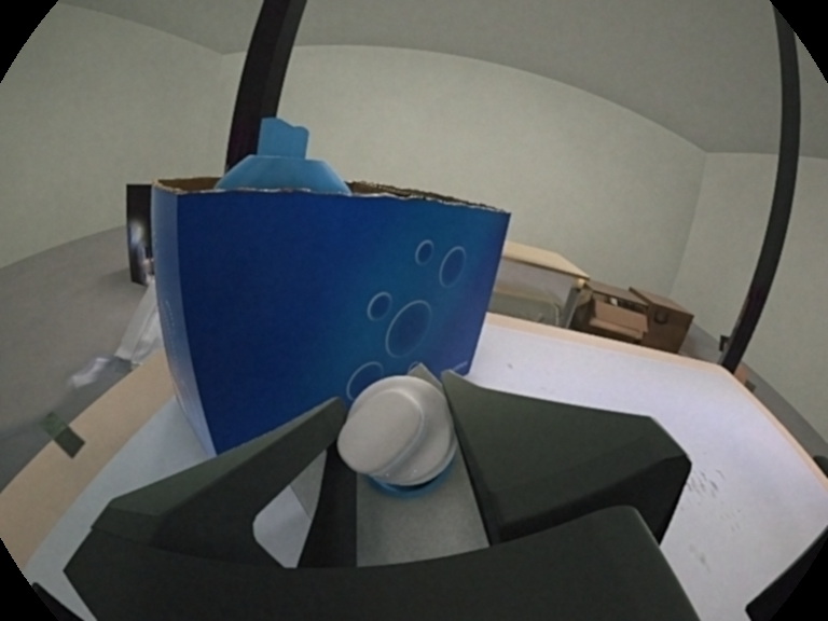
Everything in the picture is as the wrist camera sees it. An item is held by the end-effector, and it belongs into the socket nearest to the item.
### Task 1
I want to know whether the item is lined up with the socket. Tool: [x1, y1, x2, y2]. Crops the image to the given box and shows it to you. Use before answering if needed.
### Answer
[300, 320, 510, 530]
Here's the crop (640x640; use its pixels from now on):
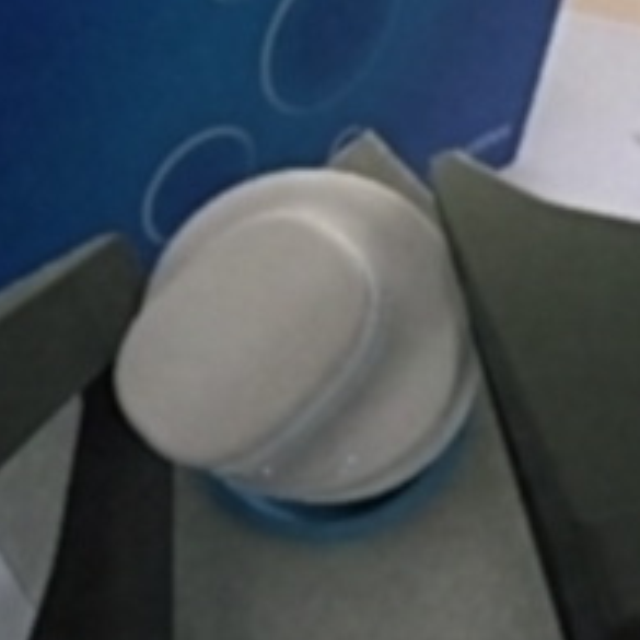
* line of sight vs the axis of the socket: 16°
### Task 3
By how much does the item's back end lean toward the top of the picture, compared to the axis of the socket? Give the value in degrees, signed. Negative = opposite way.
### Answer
-2
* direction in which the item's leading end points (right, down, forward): [0.19, 0.52, 0.83]
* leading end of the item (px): x=327, y=350
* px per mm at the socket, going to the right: 7.3
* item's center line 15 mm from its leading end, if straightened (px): x=293, y=320
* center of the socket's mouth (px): x=318, y=391
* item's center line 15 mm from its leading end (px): x=293, y=324
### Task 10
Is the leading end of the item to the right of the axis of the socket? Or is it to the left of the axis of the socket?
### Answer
right
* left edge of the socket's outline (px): x=191, y=392
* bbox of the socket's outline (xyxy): [192, 266, 452, 521]
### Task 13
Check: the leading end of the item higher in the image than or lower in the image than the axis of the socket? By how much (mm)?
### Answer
1 mm higher
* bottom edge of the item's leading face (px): x=327, y=501
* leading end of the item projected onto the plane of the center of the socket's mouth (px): x=367, y=386
